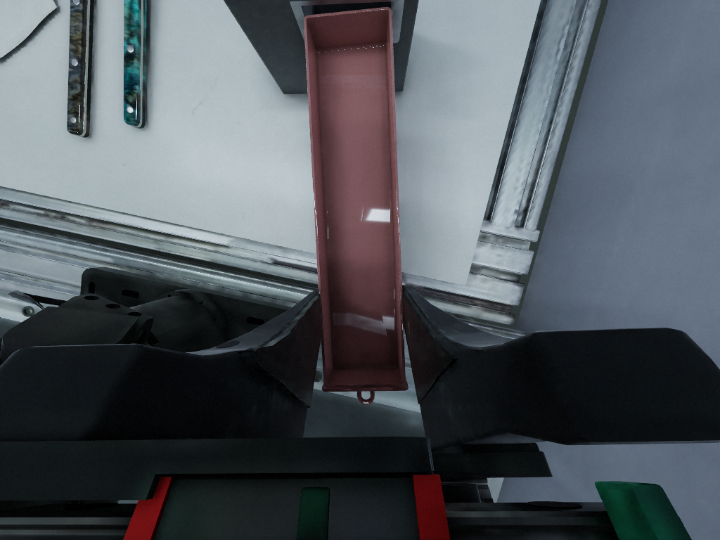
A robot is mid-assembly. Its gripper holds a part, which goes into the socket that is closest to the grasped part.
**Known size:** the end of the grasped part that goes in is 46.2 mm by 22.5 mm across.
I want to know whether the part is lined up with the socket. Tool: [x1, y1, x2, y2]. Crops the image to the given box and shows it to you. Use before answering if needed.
[130, 0, 510, 380]
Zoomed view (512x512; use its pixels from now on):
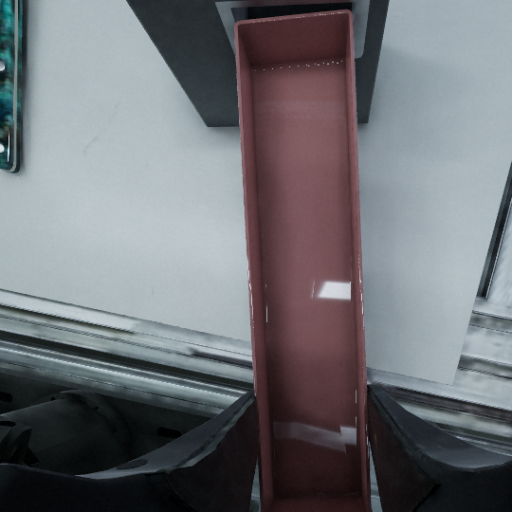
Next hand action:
Swing the part's tail end 3.3° left and 4.1° away from the camera, pivoting on its leading end. Then slide it straight in.
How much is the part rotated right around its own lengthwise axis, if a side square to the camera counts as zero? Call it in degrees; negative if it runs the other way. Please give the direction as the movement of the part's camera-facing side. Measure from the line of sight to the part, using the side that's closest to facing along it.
-3.4
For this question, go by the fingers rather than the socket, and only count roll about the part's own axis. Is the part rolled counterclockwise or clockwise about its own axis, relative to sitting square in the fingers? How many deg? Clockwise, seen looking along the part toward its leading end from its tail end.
0.9° counterclockwise
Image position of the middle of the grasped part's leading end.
(295, 40)
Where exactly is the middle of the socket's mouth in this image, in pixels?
(295, 32)
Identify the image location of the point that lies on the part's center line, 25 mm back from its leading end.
(298, 102)
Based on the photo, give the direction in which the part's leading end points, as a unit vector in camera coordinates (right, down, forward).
[-0.05, -1.00, -0.05]
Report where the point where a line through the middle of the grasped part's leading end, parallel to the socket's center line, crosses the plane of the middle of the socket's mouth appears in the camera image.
(295, 32)
